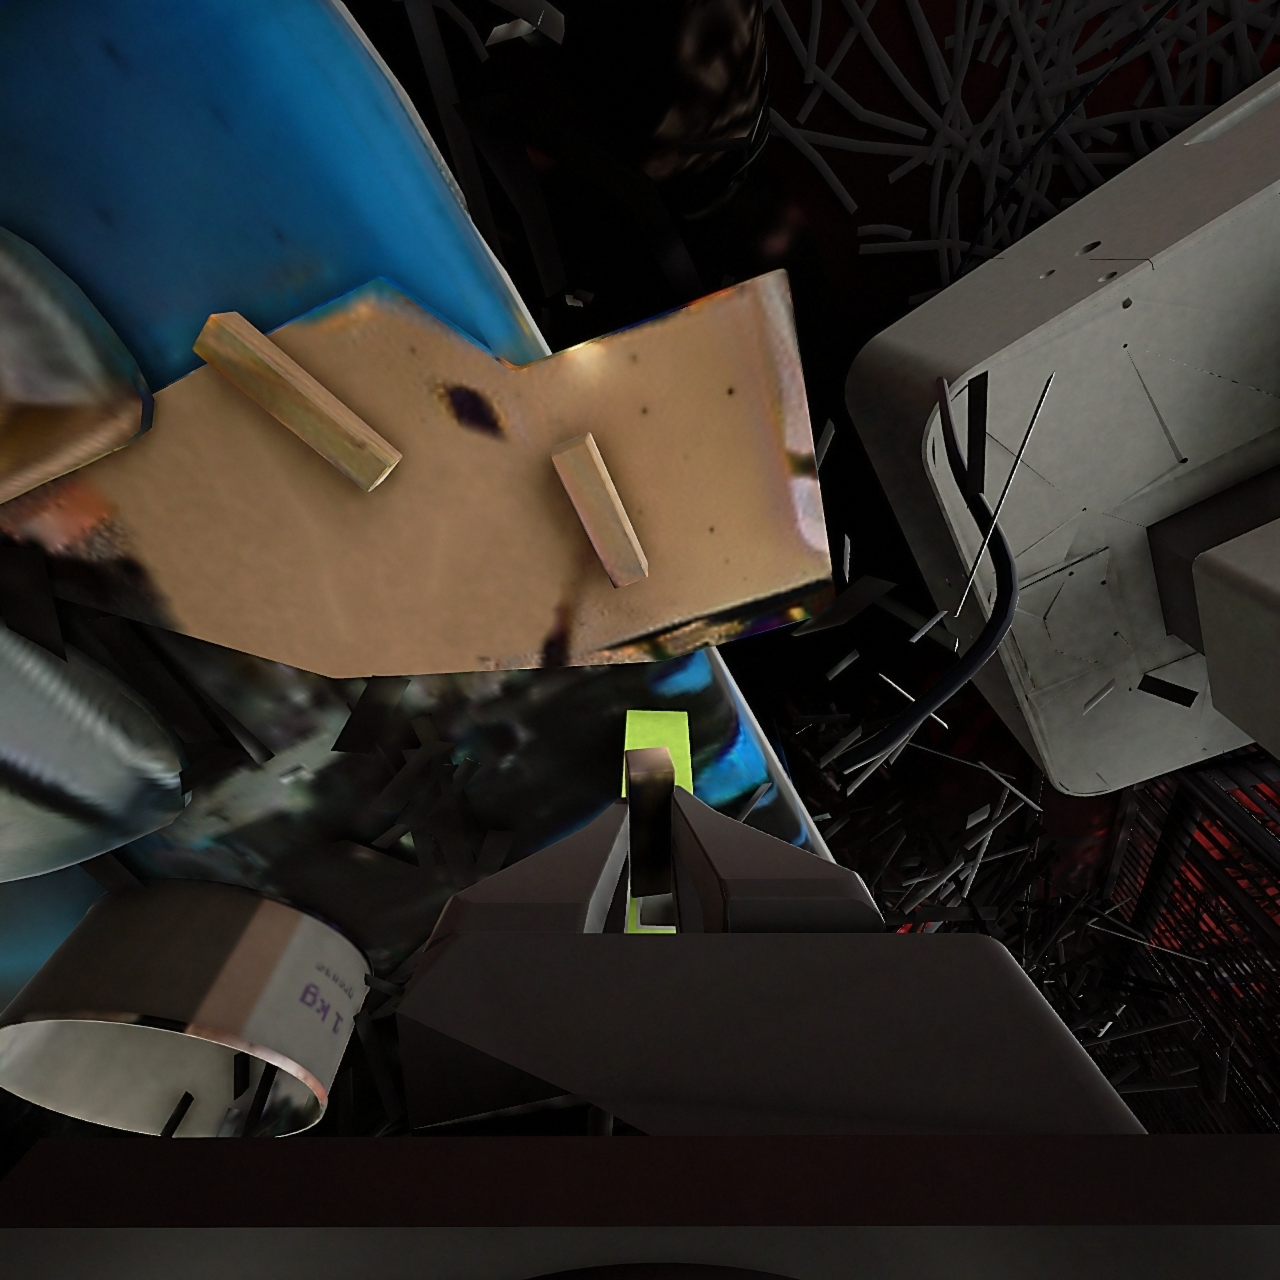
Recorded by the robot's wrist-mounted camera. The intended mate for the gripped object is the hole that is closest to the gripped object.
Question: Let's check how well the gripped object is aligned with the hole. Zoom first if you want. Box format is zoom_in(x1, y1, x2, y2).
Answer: zoom_in(540, 740, 780, 980)
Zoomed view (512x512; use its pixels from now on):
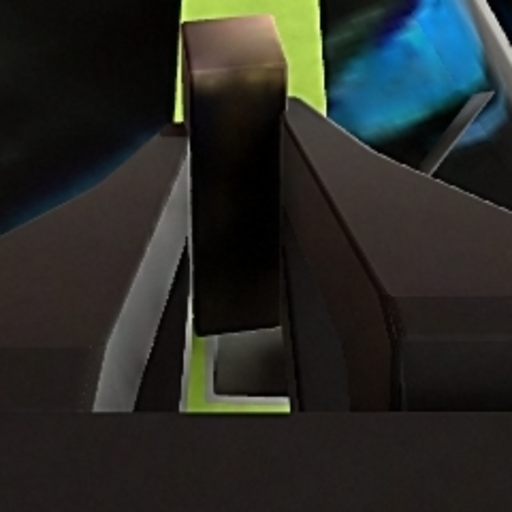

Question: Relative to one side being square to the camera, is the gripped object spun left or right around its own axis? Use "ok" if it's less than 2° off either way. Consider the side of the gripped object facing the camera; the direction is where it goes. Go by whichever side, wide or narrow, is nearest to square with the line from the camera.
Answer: right

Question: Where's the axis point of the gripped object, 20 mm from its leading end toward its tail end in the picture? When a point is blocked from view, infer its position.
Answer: [233, 180]

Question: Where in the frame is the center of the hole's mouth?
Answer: [262, 353]

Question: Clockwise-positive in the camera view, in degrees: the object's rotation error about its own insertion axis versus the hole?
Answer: -9°

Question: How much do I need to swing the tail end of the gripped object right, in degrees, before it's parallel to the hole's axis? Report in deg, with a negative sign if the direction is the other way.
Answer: 2

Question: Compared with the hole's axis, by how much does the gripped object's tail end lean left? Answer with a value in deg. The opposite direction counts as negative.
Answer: 2

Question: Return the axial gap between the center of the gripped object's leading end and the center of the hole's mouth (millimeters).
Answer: 3.5 mm

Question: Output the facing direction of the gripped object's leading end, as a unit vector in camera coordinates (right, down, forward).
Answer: [0.01, 0.91, 0.41]

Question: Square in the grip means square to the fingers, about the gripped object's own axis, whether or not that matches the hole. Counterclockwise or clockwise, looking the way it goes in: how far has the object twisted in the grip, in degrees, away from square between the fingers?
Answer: counterclockwise, 8 degrees

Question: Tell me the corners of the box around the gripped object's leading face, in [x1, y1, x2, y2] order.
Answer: [186, 267, 283, 340]

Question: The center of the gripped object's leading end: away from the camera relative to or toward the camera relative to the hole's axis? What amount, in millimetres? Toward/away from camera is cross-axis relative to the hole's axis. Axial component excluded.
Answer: away, 4.3 mm

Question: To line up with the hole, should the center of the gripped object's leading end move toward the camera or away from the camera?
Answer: toward

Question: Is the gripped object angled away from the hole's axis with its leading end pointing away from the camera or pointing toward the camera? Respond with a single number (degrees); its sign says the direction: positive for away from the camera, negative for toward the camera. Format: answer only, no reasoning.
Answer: -10

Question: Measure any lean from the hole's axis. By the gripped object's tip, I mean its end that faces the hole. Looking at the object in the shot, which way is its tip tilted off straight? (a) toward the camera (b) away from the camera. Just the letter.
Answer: a

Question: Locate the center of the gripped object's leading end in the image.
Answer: [233, 302]

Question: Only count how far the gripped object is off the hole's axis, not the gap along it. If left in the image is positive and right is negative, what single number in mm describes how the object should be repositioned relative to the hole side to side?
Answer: -4.0 mm

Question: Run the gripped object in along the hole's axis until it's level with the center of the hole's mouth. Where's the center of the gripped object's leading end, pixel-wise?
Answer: [233, 318]

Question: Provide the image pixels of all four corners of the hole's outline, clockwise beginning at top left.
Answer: [214, 310], [309, 313], [313, 398], [213, 395]

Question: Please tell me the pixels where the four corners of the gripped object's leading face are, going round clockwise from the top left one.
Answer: [186, 276], [269, 267], [283, 329], [195, 340]

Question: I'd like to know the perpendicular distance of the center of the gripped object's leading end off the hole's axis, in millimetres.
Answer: 5.9 mm
